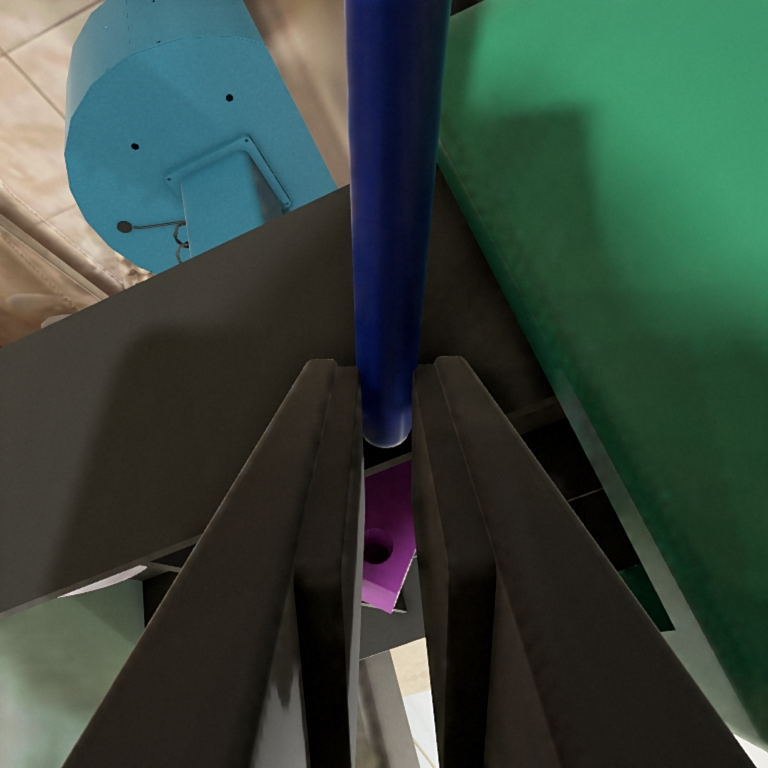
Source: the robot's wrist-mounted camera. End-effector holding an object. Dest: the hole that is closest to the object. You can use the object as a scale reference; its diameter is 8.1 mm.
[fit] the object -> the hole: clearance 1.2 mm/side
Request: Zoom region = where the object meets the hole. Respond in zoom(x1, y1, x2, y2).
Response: zoom(110, 210, 560, 660)
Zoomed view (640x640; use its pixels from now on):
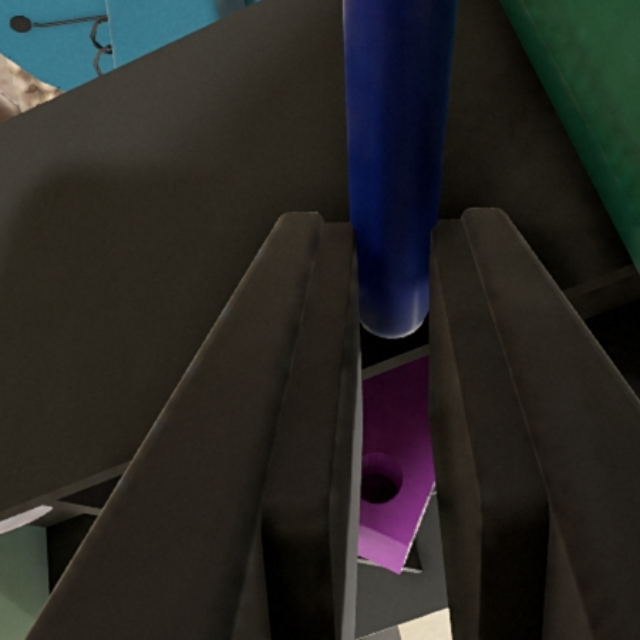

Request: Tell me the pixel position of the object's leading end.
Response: [391, 316]

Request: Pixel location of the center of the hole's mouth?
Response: [377, 477]

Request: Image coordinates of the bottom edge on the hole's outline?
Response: [377, 504]

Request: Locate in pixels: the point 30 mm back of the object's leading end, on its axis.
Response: [397, 92]

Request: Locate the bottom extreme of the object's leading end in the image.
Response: [391, 345]

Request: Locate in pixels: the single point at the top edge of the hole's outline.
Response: [377, 451]

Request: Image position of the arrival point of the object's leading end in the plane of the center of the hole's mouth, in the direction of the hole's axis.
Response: [374, 498]

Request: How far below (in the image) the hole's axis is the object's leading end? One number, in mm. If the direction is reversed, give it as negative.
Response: 4

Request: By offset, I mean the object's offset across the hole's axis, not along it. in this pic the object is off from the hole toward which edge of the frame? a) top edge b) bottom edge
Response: b

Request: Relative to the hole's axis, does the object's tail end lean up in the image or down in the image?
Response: Up
